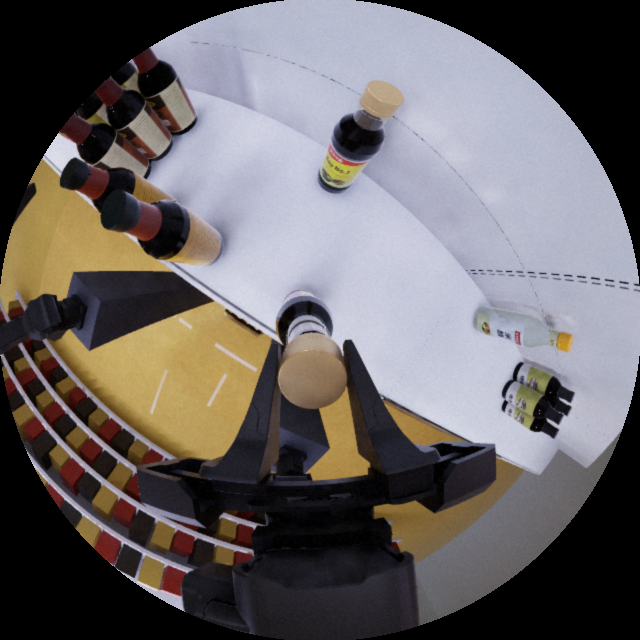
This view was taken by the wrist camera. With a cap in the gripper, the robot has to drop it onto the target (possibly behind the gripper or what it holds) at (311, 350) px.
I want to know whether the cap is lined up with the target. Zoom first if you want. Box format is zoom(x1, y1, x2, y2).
zoom(280, 310, 390, 420)
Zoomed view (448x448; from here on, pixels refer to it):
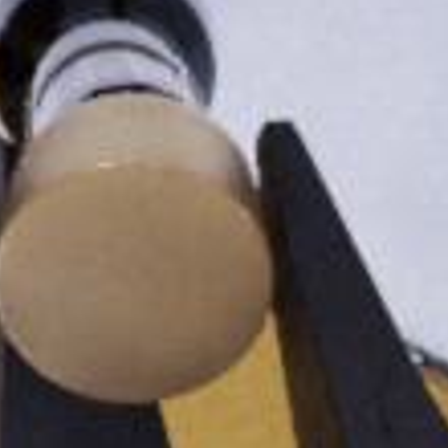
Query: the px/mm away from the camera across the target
5.5
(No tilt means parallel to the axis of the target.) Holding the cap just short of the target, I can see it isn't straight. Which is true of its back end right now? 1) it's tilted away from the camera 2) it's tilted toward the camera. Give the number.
1
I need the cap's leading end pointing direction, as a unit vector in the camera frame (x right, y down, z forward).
[-0.06, -0.28, 0.96]
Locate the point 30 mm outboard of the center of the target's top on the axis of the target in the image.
[153, 234]
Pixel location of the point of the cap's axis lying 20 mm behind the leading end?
[138, 277]
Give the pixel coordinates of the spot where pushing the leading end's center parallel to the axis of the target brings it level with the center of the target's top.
[119, 168]
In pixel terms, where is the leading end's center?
[133, 208]
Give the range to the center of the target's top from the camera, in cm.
15.5 cm
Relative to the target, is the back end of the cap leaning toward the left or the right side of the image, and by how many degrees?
Toward the left side, 6 degrees
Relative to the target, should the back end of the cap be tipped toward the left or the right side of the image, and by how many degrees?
Toward the right side, 6 degrees
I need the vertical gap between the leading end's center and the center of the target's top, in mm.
19.3 mm
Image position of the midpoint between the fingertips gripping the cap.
[114, 139]
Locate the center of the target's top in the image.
[129, 166]
